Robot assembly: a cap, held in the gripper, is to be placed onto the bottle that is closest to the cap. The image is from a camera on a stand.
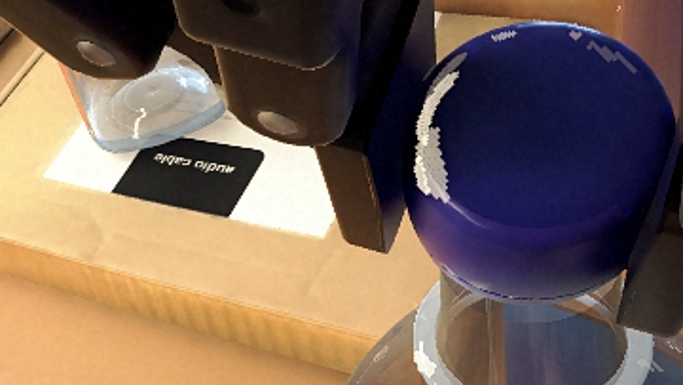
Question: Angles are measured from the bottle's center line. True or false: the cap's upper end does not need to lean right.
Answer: true

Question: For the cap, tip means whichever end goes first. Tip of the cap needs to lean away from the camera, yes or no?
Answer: No

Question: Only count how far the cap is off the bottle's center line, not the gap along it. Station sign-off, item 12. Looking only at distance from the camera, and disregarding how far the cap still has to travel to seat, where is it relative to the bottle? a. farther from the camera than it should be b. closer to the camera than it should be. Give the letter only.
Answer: a

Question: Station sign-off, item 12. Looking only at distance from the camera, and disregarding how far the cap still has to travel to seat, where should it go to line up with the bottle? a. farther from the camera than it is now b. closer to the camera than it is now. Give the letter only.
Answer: b
